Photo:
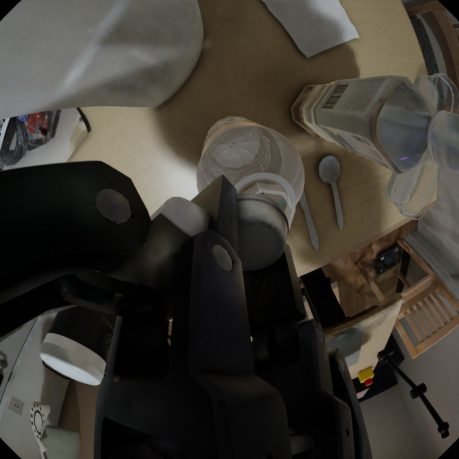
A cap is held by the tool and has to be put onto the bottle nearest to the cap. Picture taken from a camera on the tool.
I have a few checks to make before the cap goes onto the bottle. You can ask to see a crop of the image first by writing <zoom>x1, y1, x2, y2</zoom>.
<zoom>100, 140, 280, 320</zoom>
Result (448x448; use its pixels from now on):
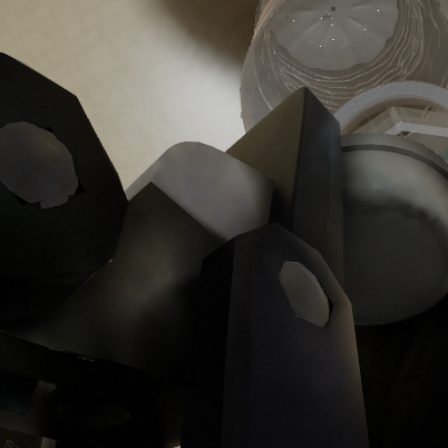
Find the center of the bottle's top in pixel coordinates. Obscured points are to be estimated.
(414, 191)
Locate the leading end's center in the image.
(368, 216)
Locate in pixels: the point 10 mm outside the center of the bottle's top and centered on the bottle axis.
(427, 224)
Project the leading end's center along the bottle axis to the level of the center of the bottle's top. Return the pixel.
(364, 199)
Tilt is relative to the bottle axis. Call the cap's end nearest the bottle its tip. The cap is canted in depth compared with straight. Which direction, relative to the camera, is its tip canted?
Toward the camera
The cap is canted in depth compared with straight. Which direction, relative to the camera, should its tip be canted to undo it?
Away from the camera
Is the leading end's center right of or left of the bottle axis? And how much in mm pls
8.0 mm left
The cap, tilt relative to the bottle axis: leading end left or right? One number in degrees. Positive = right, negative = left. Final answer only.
10
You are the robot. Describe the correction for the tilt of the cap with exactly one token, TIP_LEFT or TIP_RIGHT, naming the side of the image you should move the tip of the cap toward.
TIP_LEFT
